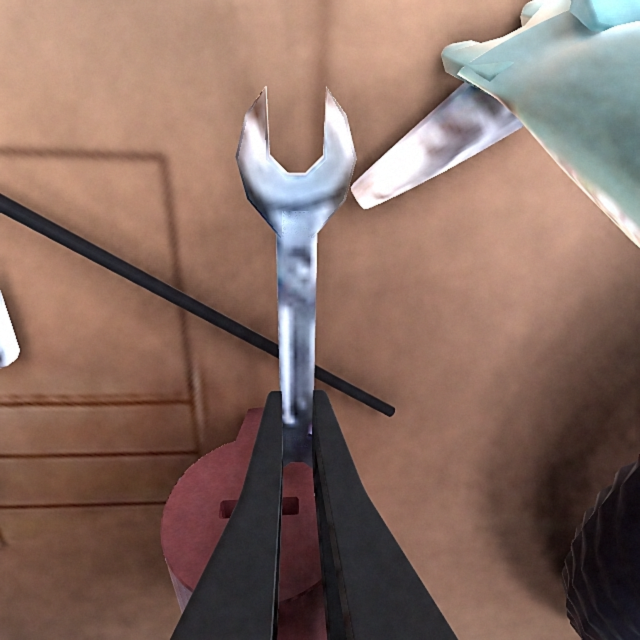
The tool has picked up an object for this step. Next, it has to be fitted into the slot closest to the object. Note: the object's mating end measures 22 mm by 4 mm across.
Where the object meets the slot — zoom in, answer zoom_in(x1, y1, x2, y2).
zoom_in(190, 270, 490, 570)
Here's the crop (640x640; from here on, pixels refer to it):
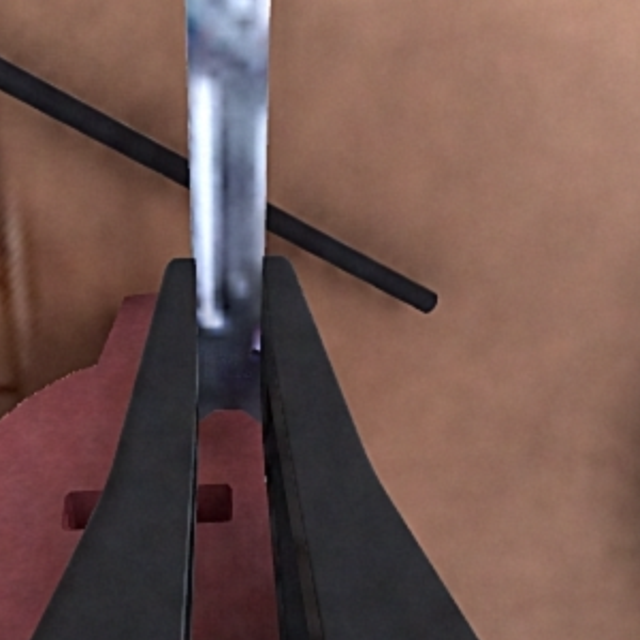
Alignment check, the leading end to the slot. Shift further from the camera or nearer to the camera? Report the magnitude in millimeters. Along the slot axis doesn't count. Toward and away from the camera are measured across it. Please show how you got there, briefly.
Leading end at (228, 473), slot at (148, 506)
Gap along the axis ≈ 3.7 mm
Pushed straight in, it lands at (229, 489)
Its miss has a component of 9.5 px further from the camera
Scale that way ≈ 5.98 px/mm
Offset = 9.5 / 5.98 = 1.6 mm
=> 1.6 mm nearer
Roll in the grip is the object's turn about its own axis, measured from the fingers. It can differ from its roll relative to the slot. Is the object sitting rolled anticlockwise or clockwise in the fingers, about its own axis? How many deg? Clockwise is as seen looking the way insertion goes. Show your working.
Across its leading end, its midline runs from (184, 473) to (272, 473)
Square in the fingers, that would run from (184, 475) to (272, 471)
So it's rolled about 3° clockwise
=> 3° clockwise
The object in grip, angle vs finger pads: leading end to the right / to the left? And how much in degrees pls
0°
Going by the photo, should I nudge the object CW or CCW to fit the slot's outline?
Nudge it 2° CCW.
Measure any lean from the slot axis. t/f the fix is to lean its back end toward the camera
true
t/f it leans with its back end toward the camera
false
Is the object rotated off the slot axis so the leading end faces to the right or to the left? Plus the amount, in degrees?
1° left
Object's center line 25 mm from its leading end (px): (228, 347)
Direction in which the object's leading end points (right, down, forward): [-0.02, 0.86, 0.52]
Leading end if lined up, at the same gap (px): (146, 490)
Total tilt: 3°
